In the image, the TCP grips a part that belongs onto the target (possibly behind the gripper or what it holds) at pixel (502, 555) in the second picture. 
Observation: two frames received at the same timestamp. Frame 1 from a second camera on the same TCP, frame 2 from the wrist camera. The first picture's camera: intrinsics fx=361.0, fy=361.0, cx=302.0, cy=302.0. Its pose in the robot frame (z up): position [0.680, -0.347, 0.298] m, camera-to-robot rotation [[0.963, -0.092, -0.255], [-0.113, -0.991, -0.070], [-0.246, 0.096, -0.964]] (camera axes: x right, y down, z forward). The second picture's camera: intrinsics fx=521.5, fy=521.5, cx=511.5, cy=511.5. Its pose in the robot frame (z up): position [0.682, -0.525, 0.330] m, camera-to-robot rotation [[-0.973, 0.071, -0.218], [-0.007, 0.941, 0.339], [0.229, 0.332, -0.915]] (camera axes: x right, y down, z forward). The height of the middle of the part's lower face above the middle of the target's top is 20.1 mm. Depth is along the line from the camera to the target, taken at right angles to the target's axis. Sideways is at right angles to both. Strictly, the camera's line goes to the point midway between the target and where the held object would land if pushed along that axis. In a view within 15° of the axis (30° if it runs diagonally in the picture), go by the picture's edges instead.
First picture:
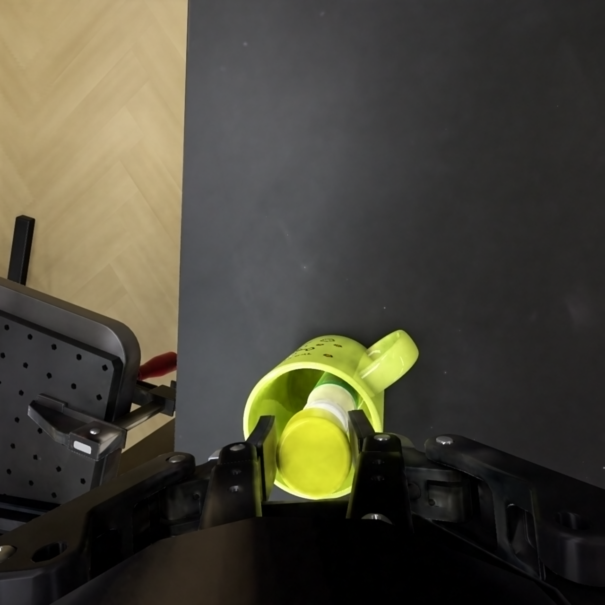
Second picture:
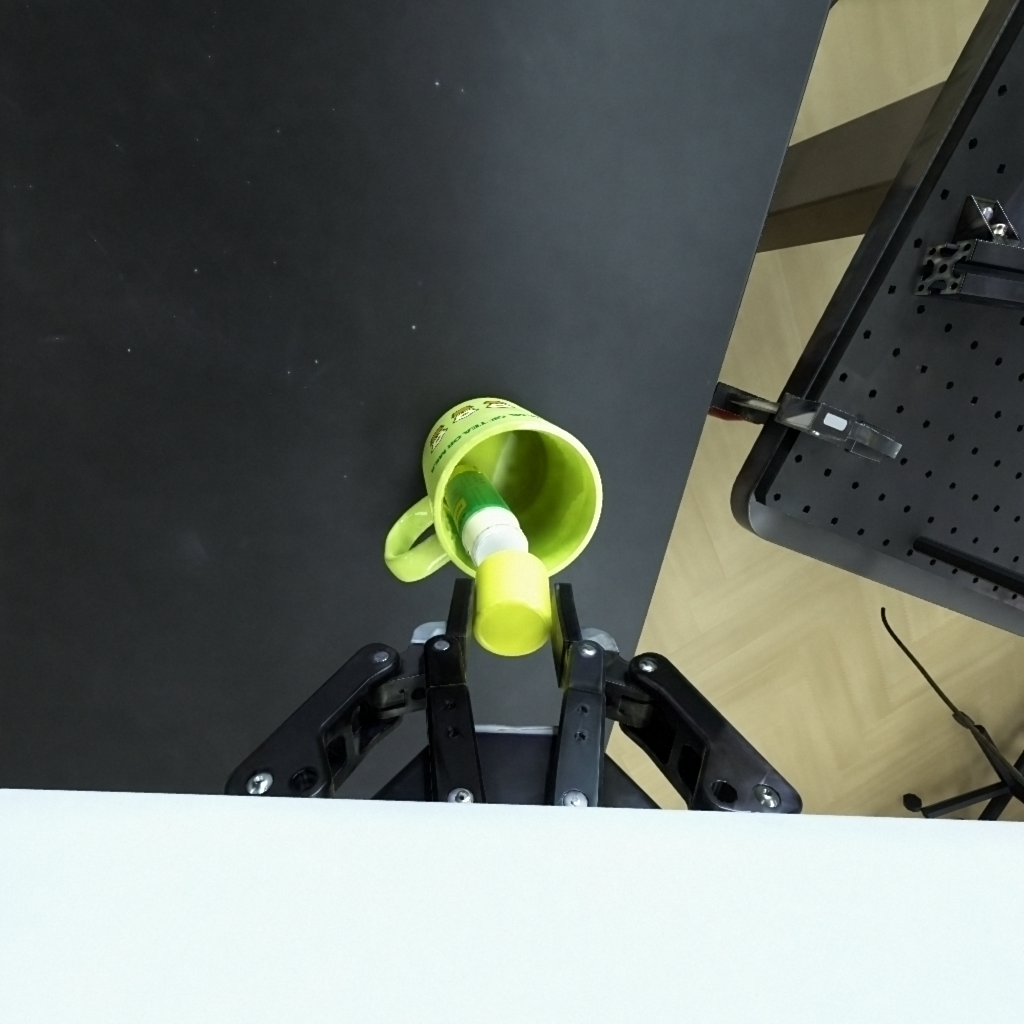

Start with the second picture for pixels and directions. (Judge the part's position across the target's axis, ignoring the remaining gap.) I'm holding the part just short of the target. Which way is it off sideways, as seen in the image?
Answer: Left.

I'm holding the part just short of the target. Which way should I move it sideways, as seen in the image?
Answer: Right.

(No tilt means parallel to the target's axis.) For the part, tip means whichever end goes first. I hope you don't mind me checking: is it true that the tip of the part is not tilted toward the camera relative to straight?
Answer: No

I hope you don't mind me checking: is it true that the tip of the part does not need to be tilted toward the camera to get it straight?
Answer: Yes

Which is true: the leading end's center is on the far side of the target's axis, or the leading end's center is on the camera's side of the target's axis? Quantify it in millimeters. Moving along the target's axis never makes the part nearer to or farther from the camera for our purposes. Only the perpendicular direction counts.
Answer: 1.5 mm to the far side

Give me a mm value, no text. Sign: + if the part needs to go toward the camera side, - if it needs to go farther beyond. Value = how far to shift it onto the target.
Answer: 1.5

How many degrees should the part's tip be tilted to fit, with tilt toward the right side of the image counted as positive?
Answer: -17°

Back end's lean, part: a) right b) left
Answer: b
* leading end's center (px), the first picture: [315, 441]
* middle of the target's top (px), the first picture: [322, 426]
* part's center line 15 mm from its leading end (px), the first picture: [314, 448]
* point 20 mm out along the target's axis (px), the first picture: [314, 444]
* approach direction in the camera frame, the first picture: [0.25, -0.10, 0.96]
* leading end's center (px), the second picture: [511, 578]
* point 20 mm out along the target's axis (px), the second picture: [512, 574]
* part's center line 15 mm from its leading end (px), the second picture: [511, 603]
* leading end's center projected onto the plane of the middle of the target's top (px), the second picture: [501, 558]
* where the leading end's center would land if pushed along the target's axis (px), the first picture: [323, 423]
